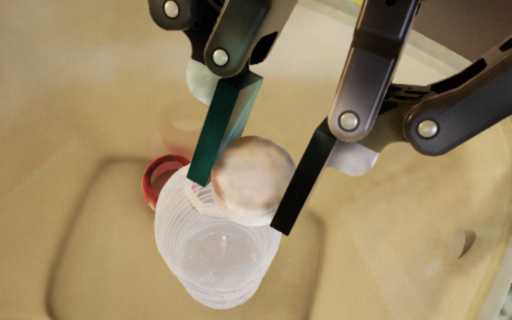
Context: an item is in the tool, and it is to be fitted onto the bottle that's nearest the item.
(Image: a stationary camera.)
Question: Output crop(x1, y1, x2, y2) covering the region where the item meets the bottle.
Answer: crop(170, 40, 430, 300)
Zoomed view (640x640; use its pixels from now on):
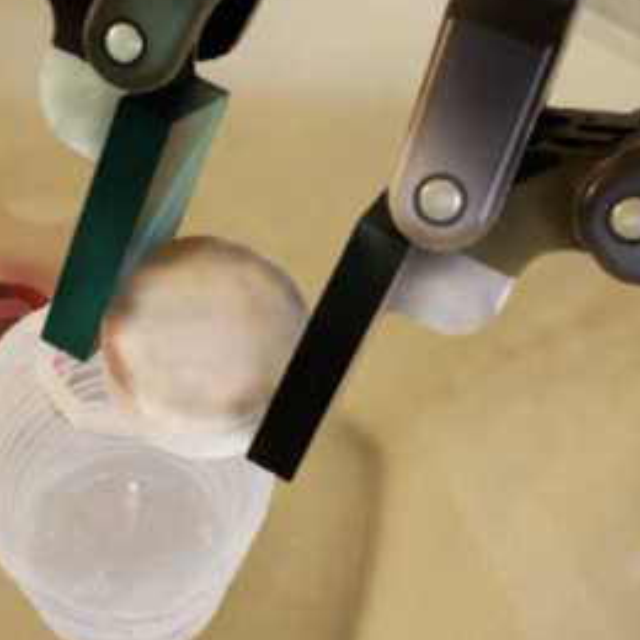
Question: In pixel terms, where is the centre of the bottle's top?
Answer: (112, 342)
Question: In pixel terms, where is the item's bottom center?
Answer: (202, 366)
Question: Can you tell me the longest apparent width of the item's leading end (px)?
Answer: 197 px
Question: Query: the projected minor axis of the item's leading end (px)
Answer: 181 px
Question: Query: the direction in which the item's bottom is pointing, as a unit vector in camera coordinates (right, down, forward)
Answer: [-0.06, 0.46, 0.88]
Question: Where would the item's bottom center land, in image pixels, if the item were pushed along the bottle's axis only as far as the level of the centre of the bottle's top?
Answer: (201, 374)
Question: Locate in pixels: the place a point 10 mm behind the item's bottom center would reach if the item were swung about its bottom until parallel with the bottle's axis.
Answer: (206, 340)
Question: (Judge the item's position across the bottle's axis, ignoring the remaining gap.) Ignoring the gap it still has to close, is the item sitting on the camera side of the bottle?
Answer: Yes
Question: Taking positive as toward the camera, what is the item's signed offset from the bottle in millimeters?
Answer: +4.4 mm
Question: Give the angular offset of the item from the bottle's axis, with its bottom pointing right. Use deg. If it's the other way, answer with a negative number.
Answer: 0
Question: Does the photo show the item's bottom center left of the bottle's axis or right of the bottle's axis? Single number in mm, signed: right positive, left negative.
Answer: 13.1
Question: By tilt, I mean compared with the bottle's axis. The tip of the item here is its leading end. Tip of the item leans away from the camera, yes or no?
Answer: No
